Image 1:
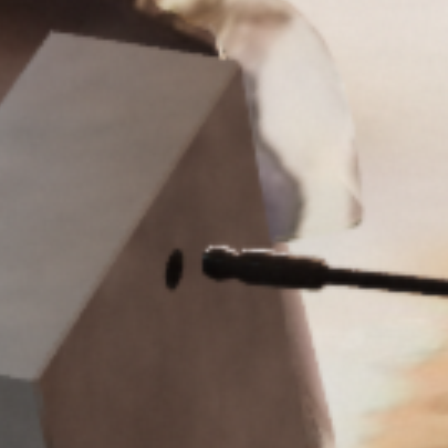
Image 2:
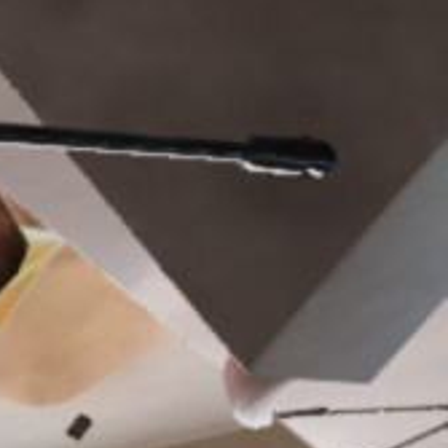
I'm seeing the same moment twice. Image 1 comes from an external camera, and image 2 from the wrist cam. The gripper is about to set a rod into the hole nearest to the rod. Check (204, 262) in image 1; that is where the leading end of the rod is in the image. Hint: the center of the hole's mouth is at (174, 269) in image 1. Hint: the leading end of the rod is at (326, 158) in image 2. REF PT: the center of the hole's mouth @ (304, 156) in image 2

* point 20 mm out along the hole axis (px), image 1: (343, 299)
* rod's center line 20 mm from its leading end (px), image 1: (378, 280)
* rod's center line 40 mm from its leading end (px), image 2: (72, 138)
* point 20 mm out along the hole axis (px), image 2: (188, 136)
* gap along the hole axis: 6 mm
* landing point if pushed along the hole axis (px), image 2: (361, 164)
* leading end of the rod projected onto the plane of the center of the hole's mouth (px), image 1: (151, 253)

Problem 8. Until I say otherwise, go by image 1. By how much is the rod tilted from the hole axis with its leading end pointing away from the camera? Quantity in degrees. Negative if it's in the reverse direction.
0

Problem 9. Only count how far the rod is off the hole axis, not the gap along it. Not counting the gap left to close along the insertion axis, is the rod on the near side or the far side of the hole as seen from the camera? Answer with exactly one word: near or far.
near

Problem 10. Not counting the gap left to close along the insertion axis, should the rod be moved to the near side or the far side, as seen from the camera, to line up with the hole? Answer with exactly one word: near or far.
far

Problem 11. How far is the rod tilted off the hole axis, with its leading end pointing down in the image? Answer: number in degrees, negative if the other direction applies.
3

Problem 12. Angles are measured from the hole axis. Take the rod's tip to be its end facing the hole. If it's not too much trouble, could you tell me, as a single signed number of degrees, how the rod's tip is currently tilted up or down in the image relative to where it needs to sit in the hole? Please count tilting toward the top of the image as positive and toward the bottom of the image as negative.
-3°

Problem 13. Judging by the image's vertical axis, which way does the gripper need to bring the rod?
Down

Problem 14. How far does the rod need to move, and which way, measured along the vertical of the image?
1 mm toward the bottom

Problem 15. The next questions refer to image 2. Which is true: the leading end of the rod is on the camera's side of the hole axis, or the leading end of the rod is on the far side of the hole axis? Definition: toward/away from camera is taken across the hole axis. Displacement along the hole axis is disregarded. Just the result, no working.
camera's side

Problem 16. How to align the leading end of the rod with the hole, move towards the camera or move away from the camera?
away

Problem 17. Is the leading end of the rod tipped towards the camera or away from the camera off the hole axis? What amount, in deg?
away, 1°
